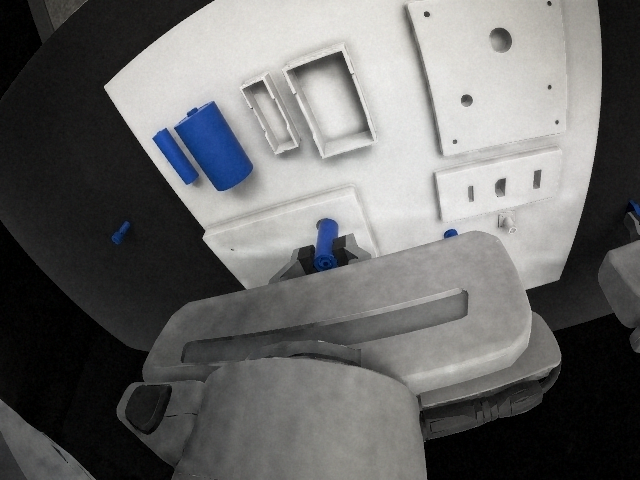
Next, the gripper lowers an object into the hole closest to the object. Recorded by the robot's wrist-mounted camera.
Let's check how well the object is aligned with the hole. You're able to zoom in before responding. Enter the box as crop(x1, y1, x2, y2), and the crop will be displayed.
crop(270, 190, 390, 310)
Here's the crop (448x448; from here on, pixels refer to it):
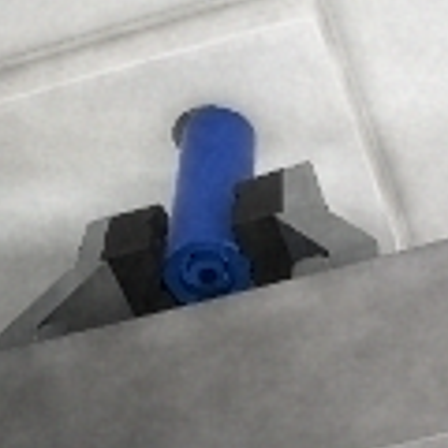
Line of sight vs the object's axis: 30°
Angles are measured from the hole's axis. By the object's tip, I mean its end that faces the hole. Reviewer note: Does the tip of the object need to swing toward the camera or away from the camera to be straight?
The tip needs to swing 12° toward the camera.
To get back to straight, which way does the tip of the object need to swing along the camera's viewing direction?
Toward the camera
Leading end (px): x=219, y=139
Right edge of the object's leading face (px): x=256, y=142
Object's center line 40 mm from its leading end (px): x=210, y=245
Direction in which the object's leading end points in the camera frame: [0.07, -0.53, 0.85]
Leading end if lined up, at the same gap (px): x=209, y=150
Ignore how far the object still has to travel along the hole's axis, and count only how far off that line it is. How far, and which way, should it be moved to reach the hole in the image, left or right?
2.0 mm left
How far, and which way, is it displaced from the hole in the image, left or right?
2.0 mm right
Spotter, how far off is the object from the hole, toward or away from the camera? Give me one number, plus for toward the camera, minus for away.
+3.4 mm
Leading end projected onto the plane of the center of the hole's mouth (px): x=220, y=124
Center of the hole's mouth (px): x=210, y=135
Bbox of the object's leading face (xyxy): [182, 106, 256, 171]
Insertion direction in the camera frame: [0.07, -0.70, 0.71]
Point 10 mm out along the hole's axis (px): x=207, y=166
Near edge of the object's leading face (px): x=221, y=106
